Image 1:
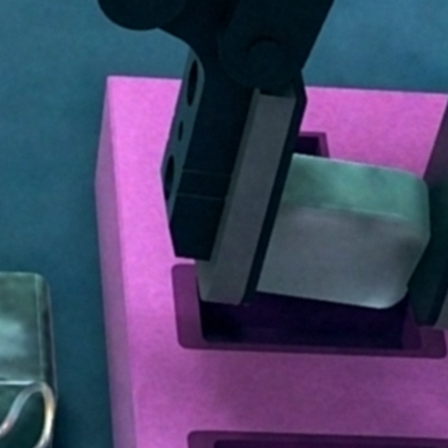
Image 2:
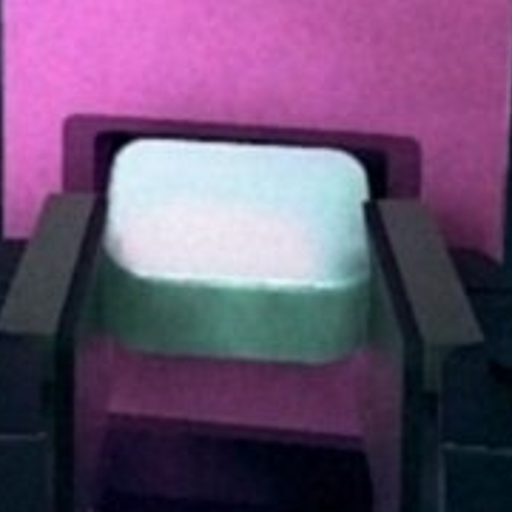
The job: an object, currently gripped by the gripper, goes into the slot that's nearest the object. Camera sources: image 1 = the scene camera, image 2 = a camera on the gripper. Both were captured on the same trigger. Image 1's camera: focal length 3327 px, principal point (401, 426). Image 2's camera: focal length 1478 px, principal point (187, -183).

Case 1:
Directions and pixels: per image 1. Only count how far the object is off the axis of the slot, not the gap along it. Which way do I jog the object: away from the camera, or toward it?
toward
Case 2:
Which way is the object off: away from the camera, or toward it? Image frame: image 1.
away
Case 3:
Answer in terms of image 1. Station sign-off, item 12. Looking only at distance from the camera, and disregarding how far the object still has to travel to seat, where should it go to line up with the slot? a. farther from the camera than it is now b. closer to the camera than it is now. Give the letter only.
b
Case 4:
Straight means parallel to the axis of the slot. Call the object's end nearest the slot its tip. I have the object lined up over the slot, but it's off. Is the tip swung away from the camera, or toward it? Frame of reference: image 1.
Away from the camera.
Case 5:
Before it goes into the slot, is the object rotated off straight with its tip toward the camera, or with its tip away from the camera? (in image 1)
It's rotated with its tip away from the camera.
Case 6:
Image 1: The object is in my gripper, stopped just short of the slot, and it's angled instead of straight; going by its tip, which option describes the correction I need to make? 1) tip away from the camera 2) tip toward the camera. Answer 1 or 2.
2
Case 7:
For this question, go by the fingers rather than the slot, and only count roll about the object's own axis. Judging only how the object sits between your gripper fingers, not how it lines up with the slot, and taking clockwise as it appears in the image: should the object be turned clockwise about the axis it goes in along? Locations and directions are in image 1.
No
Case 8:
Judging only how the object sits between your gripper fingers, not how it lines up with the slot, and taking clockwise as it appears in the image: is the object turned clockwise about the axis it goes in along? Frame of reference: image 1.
Yes
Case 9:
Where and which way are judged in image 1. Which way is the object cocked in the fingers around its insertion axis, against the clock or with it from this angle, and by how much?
With the clock, 1.8°
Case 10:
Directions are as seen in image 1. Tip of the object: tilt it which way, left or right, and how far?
7.9° to the right
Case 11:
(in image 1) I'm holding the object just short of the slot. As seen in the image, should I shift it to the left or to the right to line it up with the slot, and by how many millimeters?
To the right, 0.6 mm
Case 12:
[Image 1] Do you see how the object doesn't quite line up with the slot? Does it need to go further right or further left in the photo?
It needs to go further right.
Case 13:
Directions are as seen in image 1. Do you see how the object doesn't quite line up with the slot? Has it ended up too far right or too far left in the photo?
It's ended up too far left.
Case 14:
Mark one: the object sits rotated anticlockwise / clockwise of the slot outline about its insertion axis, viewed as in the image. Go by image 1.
clockwise
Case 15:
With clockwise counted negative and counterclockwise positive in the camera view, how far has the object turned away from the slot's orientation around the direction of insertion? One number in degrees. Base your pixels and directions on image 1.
-2.2°
